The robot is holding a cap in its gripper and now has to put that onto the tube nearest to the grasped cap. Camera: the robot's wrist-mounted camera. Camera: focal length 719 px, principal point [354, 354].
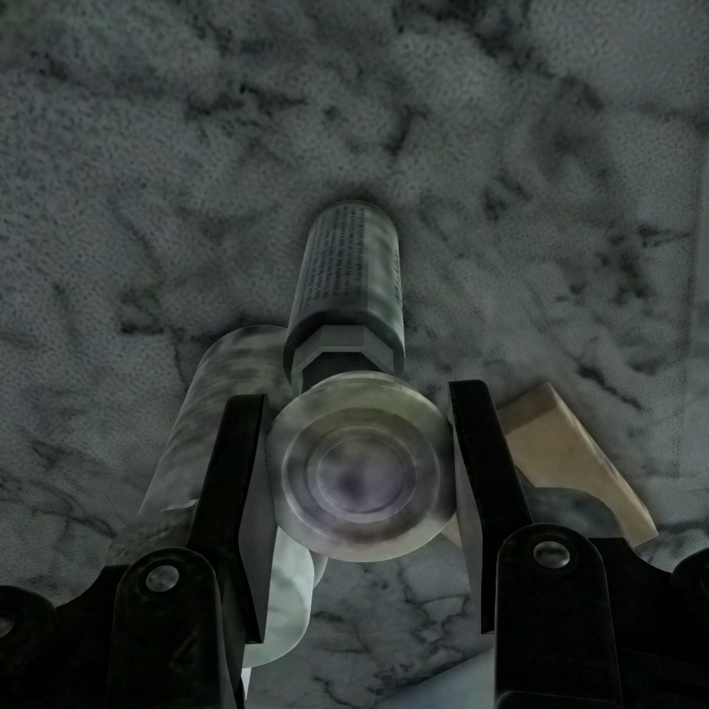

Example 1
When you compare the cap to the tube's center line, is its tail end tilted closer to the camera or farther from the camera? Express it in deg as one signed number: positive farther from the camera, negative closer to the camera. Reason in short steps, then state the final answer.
If it were straight, the cap would be seen about 38° from end-on
It's seen about 29° from end-on
Its tail end leans 38 - 29 = 9° closer to the camera, so its leading end points farther from the camera
Final answer: -9
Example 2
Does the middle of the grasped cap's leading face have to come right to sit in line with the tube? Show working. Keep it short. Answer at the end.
Leading end at [363, 440], tube at [342, 389]
Gap along the axis ≈ 24.5 mm
Pushed straight on, it lands at [365, 369]
Its miss has a component of 21.4 px right
Scale that way ≈ 4.63 px/mm
Offset = 21.4 / 4.63 = 4.6 mm
Final answer: no
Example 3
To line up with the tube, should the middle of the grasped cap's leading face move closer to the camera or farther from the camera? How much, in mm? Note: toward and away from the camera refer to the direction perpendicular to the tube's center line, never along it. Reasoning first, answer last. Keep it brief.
Leading end at [363, 440], tube at [342, 389]
Gap along the axis ≈ 24.5 mm
Pushed straight on, it lands at [365, 369]
Its miss has a component of 21.2 px closer to the camera
Scale that way ≈ 3.89 px/mm
Offset = 21.2 / 3.89 = 5.4 mm
Final answer: 5.4 mm farther
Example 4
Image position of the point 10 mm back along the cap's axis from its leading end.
[361, 469]
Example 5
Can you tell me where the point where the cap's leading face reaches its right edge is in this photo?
[440, 445]
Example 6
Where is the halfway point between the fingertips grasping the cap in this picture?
[359, 427]
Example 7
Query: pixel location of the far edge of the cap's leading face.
[358, 506]
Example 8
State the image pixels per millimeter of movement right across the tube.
4.6
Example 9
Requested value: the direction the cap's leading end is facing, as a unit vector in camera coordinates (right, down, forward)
[0.04, -0.38, 0.92]
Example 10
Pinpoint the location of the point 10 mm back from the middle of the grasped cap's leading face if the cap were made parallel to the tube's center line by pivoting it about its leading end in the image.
[361, 476]
